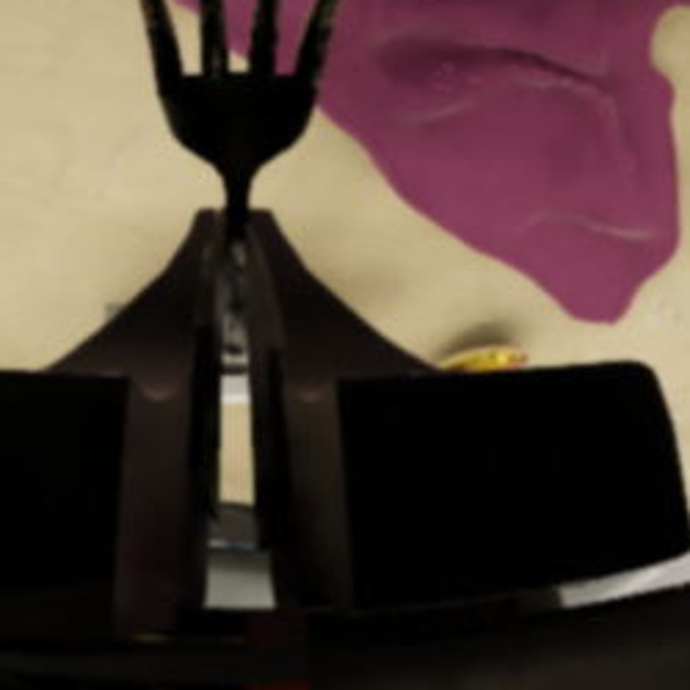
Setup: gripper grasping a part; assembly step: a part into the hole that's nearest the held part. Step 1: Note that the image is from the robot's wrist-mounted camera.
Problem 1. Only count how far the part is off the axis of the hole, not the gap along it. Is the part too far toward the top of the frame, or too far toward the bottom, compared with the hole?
Too far toward the top
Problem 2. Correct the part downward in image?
Yes
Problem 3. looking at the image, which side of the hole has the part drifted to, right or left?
right
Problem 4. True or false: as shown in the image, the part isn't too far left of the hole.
True
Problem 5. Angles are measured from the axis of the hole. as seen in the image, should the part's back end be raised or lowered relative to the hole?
it should be lowered.
